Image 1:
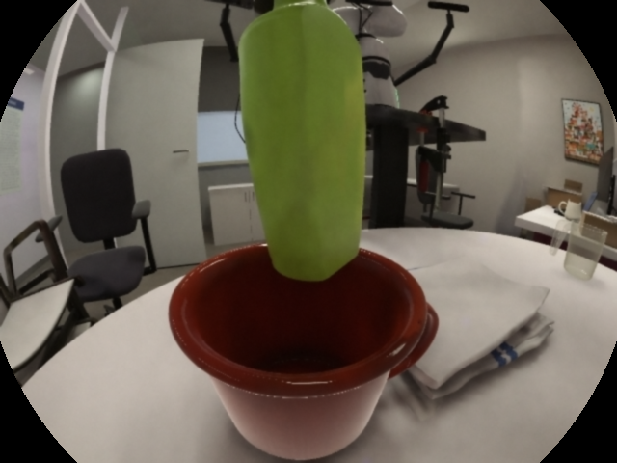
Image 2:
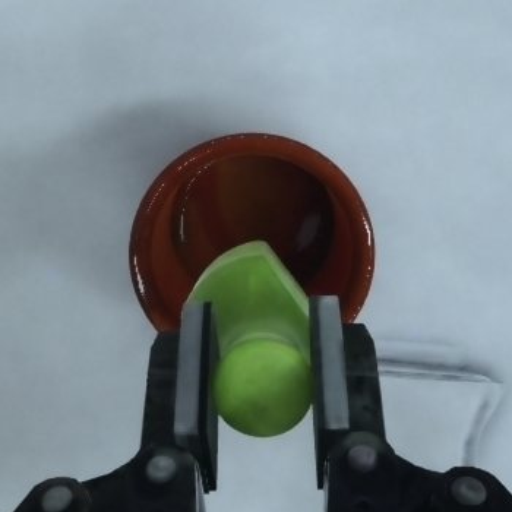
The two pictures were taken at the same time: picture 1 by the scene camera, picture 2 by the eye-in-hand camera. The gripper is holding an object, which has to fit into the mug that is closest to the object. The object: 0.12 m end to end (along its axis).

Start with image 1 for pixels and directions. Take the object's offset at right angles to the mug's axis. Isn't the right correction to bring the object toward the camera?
Yes
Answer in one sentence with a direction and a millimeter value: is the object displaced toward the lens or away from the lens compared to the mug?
It is displaced 6 mm away from the lens.
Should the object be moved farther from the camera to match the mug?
No
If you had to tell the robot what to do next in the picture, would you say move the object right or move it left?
I'd say move it left.
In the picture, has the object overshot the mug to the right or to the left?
It has overshot to the right.
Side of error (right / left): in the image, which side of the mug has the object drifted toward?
Right
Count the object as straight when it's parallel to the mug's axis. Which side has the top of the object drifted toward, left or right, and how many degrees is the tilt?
Left, 4°
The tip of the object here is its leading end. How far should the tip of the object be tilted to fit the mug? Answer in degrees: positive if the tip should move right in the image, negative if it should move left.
-4°
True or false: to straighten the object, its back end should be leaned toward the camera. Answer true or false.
false
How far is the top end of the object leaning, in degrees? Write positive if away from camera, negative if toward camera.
-2°
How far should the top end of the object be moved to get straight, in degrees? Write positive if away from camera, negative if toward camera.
+2°
